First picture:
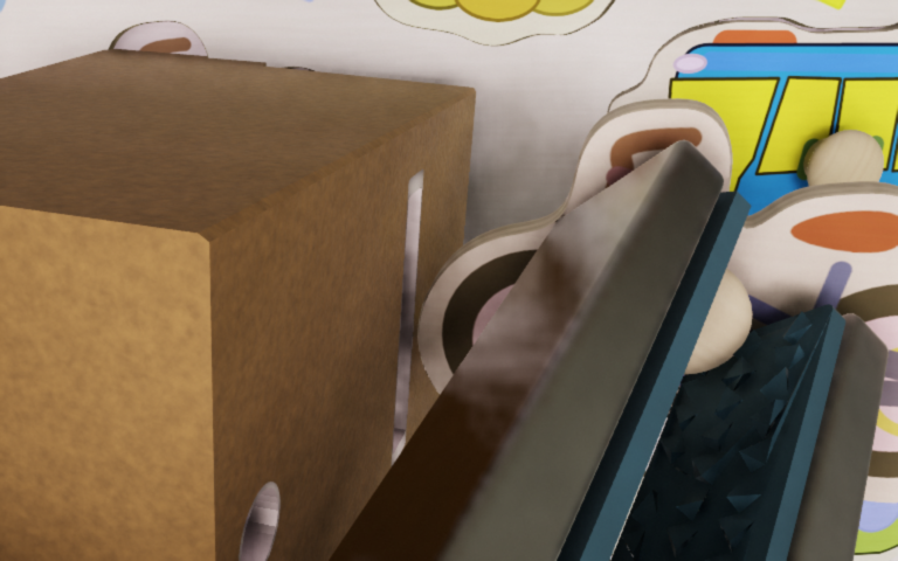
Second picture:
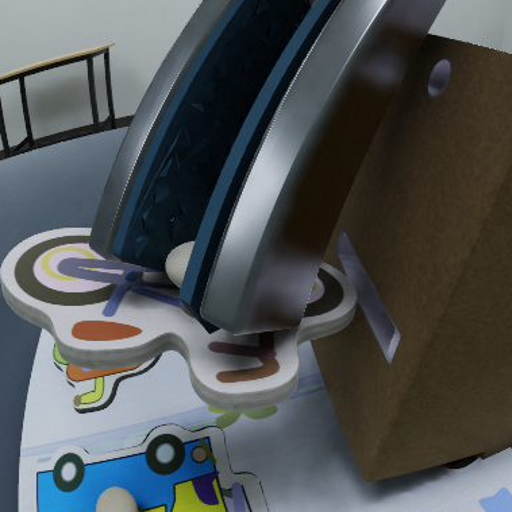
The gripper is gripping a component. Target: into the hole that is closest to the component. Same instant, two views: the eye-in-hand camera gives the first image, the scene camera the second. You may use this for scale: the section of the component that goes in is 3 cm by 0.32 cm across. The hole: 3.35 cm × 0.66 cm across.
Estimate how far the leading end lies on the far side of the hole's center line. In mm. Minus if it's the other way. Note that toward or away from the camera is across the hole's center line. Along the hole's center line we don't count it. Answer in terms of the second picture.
1.4
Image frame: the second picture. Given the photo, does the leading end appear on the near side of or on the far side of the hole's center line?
far side
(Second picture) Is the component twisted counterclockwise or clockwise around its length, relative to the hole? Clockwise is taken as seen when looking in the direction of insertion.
counterclockwise
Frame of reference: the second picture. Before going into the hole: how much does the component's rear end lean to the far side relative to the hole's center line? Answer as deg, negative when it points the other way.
1
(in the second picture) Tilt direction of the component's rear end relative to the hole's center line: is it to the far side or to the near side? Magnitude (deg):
1 degree to the far side
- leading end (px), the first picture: (420, 323)
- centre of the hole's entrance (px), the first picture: (407, 324)
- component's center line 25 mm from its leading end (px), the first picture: (622, 357)
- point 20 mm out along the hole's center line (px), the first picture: (569, 349)
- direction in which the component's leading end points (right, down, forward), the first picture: [-0.98, -0.16, 0.16]
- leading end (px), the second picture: (352, 291)
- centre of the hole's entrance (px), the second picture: (361, 285)
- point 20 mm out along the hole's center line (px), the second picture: (264, 280)
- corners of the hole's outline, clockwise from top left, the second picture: (344, 230), (395, 329), (385, 355), (337, 254)
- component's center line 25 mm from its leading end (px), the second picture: (231, 283)
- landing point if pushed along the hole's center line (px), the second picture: (358, 291)
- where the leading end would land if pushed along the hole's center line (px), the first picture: (410, 322)
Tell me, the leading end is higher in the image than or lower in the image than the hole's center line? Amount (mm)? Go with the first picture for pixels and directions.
0.3 mm higher
